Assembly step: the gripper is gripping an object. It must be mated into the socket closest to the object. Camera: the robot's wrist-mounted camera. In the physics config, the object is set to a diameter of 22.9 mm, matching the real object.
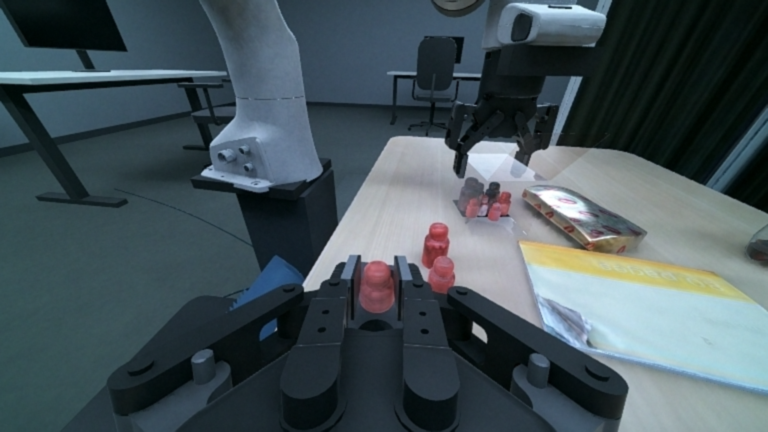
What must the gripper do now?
Tilt the object's rear end 3 degrees away from the camera, pivoting on its bottom. Shift the object 10.7 mm toward the camera. Then push it straight in.
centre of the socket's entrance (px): (375, 337)
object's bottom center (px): (376, 298)
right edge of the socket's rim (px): (396, 337)
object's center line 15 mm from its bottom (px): (377, 283)
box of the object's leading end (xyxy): [359, 284, 394, 313]
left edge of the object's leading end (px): (359, 298)
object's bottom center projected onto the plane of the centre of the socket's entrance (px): (376, 323)
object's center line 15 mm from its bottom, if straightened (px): (377, 282)
